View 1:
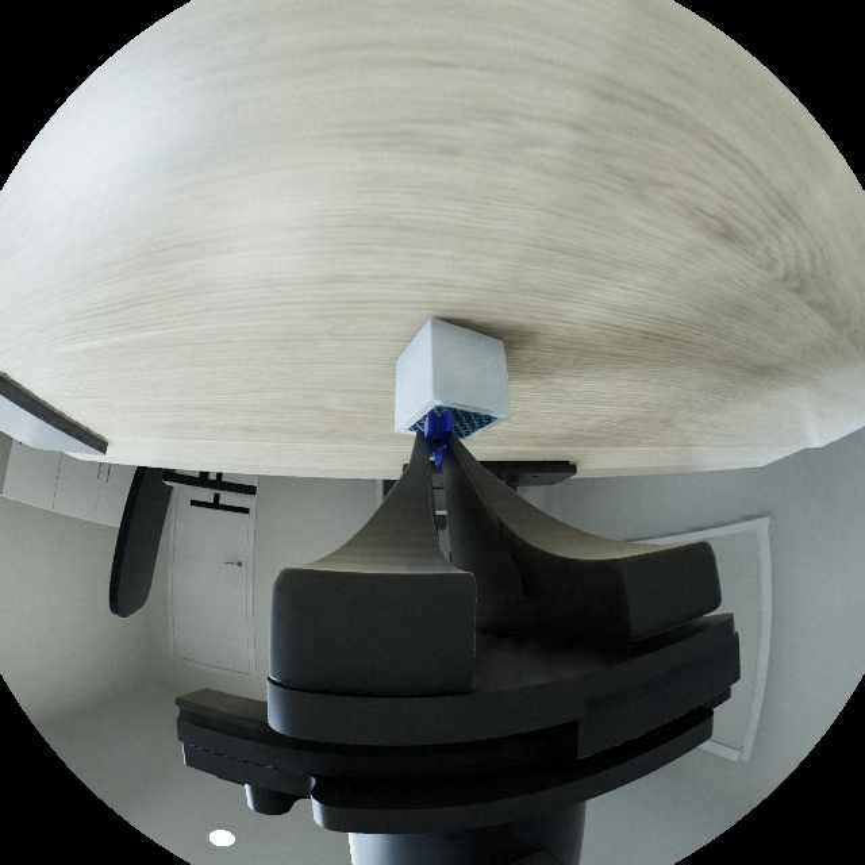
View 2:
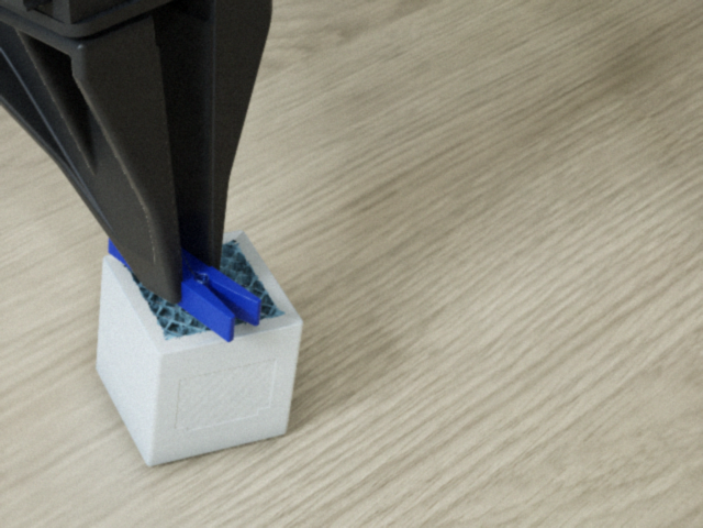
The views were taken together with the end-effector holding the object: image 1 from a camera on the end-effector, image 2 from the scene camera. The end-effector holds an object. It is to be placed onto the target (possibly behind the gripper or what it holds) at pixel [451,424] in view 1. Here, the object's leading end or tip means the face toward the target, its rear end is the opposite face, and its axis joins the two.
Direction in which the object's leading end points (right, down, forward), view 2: [-0.10, 0.78, 0.62]
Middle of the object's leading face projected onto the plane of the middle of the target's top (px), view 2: [179, 302]
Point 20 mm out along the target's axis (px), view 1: [453, 468]
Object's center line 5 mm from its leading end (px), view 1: [433, 444]
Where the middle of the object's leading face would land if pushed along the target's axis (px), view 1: [432, 423]
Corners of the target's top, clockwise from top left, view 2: [100, 255], [243, 227], [306, 323], [157, 355]
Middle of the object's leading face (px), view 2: [180, 289]

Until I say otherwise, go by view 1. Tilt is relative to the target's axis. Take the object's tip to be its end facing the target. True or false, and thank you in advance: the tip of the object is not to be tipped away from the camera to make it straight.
True

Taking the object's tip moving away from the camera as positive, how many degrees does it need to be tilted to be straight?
-2°
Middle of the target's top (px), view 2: [202, 288]
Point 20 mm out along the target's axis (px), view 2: [209, 226]

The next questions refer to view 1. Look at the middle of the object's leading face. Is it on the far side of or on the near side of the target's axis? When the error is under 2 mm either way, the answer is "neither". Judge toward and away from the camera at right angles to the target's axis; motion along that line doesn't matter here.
neither
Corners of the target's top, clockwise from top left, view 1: [393, 431], [431, 397], [514, 415], [465, 442]

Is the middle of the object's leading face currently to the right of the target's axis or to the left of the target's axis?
Left

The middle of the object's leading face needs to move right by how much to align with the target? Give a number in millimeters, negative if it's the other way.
8.2
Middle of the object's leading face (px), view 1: [433, 433]

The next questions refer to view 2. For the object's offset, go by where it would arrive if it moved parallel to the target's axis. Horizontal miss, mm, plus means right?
-5.4 mm

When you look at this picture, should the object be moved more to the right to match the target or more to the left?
right
